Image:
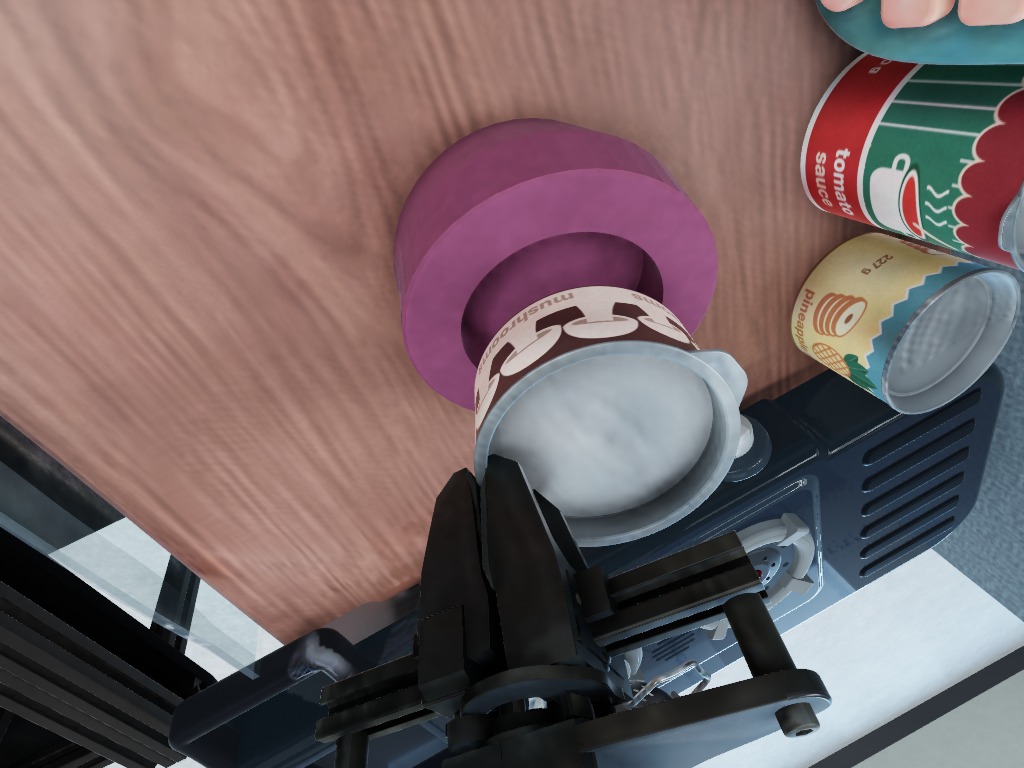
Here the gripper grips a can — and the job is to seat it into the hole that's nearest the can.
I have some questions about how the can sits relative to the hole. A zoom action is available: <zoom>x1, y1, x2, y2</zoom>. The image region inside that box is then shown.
<zoom>280, 220, 690, 630</zoom>
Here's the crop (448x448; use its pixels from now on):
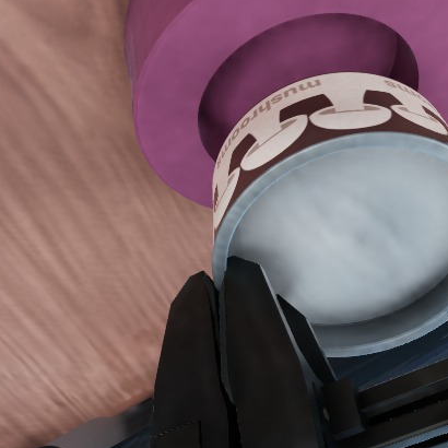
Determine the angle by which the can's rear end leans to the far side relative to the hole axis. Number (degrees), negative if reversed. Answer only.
-16
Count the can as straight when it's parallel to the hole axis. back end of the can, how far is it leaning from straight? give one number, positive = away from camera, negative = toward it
-16°
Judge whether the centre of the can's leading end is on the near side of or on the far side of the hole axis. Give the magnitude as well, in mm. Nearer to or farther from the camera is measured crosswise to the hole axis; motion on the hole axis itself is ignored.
Far side, 1.4 mm
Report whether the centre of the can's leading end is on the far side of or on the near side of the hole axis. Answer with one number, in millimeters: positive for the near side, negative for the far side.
-1.4
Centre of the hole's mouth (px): (309, 111)
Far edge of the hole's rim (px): (333, 176)
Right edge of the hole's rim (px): (418, 70)
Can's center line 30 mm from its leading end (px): (357, 255)
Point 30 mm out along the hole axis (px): (337, 186)
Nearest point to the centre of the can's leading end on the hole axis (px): (334, 178)
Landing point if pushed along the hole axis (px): (308, 115)
